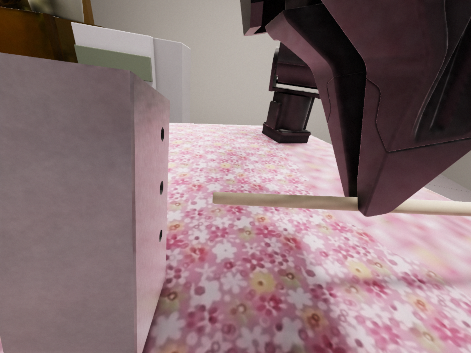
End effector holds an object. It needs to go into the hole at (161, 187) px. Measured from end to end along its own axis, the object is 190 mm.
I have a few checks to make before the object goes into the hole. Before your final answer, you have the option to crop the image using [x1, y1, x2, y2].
[130, 110, 310, 290]
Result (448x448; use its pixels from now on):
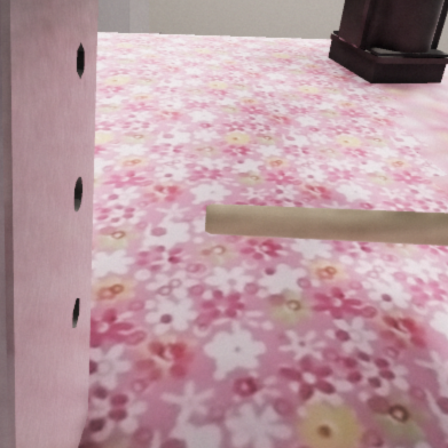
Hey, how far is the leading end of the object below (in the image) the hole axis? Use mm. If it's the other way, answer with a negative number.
2.6
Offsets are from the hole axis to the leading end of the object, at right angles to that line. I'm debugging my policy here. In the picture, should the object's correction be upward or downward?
Upward
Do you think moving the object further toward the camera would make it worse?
Yes
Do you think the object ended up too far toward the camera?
Yes
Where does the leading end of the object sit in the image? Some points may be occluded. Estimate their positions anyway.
(205, 218)
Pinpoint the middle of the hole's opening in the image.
(78, 194)
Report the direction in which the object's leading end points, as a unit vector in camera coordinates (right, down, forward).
[-0.99, -0.06, -0.13]
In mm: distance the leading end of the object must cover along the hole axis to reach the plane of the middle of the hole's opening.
19.8 mm
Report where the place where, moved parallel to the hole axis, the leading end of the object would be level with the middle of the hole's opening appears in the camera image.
(65, 211)
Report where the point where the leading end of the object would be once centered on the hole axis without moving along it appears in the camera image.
(205, 201)
